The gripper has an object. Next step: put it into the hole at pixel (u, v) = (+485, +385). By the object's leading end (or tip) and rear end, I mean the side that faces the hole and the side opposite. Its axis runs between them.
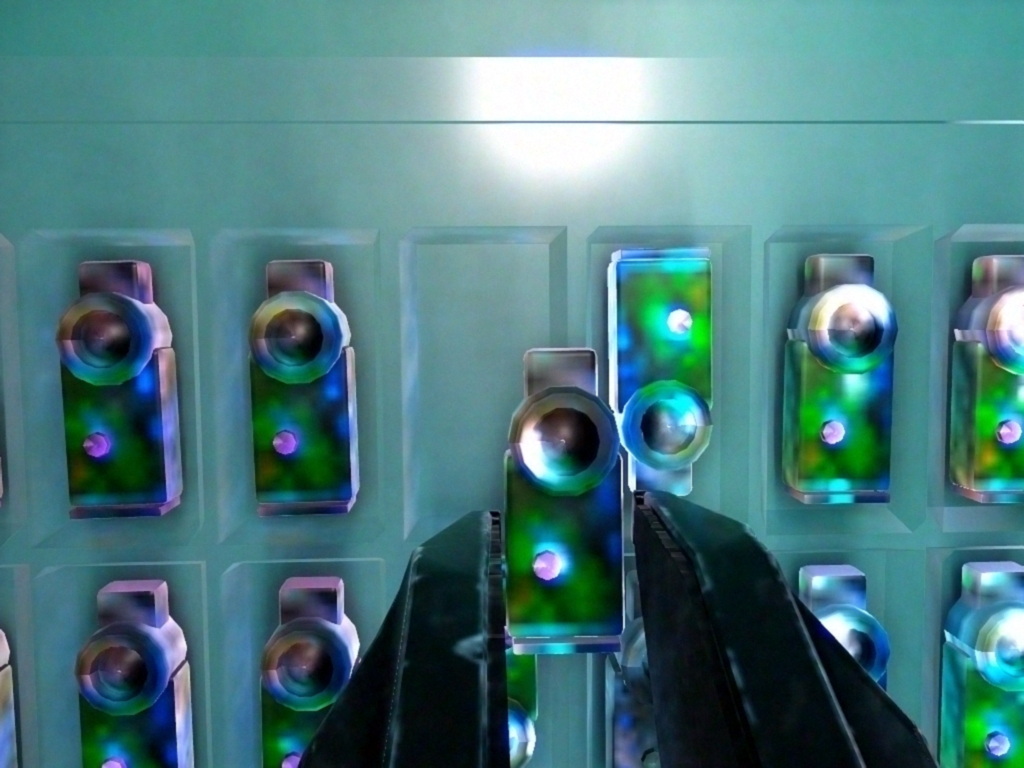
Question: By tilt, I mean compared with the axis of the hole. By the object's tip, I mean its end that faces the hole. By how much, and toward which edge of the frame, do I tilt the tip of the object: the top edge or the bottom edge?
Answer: 2.6° toward the top edge
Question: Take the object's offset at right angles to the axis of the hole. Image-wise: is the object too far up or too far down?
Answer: Too far down
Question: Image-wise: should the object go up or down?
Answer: Up
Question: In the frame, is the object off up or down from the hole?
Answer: down
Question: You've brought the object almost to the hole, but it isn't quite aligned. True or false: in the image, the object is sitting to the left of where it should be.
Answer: False
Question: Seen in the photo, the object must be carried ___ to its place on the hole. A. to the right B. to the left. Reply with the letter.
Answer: B
